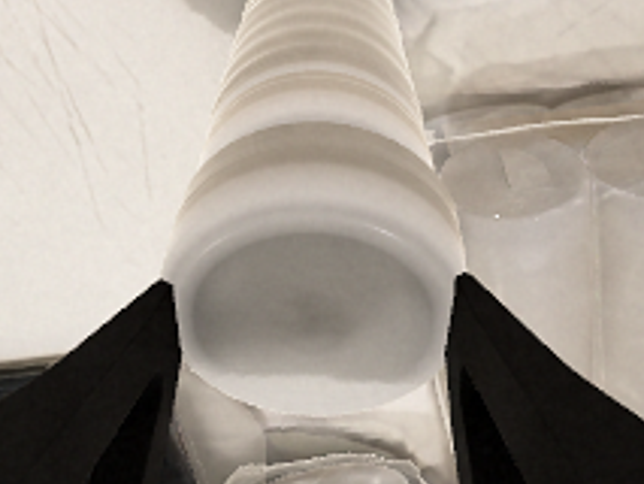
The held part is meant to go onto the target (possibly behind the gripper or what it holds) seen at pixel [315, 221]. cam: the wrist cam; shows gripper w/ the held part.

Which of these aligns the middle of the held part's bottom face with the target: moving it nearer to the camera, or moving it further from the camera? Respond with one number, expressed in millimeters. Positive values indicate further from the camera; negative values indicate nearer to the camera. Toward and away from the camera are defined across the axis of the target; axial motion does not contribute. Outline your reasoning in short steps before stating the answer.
Leading end at x=317, y=241, target at x=315, y=221
Gap along the axis ≈ 12.3 mm
Pushed straight on, it lands at x=318, y=203
Its miss has a component of 18.0 px nearer to the camera
Scale that way ≈ 3.88 px/mm
Offset = 18.0 / 3.88 = 4.6 mm
Final answer: 4.6

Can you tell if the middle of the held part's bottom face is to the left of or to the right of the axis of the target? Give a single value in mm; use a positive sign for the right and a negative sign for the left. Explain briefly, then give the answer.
Leading end at x=317, y=241, target at x=315, y=221
Gap along the axis ≈ 12.3 mm
Pushed straight on, it lands at x=318, y=203
Its miss has a component of 2.7 px to the right
Scale that way ≈ 4.79 px/mm
Offset = 2.7 / 4.79 = 0.6 mm
Final answer: 0.6
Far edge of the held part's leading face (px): x=315, y=338
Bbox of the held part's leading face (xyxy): [177, 121, 458, 338]
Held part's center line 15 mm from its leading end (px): x=314, y=299
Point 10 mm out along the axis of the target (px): x=314, y=252
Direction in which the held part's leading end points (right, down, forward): [0.02, -0.52, 0.85]
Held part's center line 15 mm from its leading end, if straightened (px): x=316, y=297
